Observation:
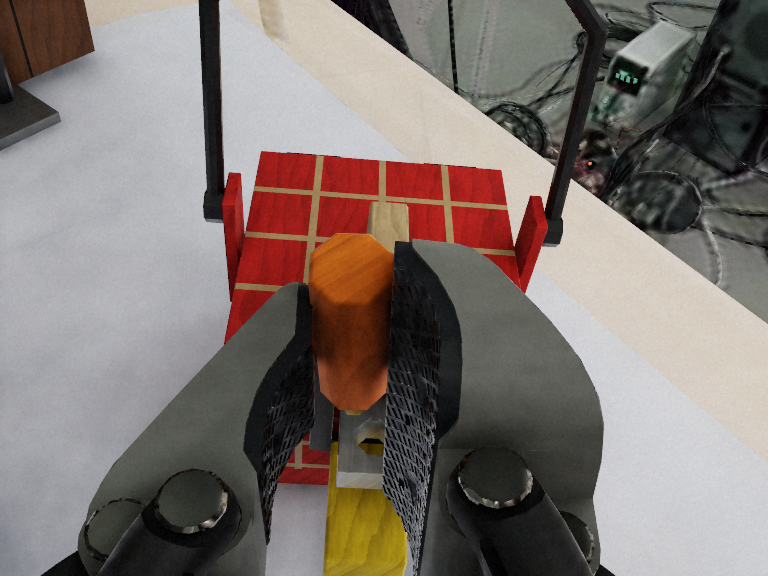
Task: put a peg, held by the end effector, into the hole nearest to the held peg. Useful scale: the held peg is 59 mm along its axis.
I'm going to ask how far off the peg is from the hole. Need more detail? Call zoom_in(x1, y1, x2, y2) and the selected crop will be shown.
zoom_in(220, 260, 460, 500)
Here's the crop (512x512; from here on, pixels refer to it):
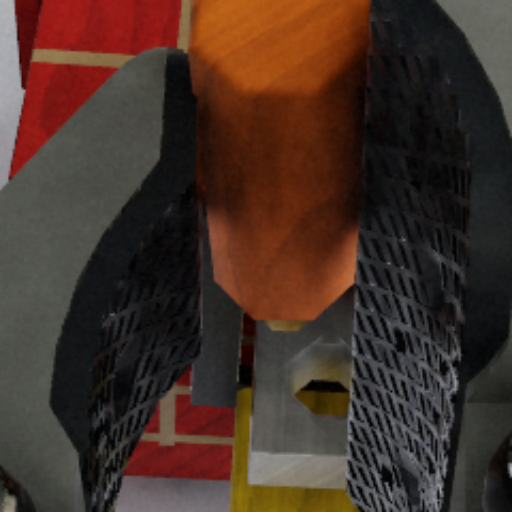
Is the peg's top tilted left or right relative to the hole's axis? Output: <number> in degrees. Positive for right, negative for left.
-2
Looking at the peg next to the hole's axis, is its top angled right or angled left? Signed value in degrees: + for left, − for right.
2
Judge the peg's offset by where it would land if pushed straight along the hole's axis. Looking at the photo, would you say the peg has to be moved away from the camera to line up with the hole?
No
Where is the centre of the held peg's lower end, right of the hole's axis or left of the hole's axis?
Left
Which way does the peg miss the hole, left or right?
left
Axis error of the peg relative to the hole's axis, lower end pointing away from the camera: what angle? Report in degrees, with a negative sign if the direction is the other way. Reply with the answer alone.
13
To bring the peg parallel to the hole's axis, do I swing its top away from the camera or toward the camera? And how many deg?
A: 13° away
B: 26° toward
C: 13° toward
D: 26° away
A
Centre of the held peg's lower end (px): (286,317)
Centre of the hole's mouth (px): (329,380)
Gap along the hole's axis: 9 mm
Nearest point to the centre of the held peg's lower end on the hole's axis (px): (336,333)
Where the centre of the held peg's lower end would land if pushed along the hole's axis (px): (281,363)
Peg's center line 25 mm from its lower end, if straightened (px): (303,164)
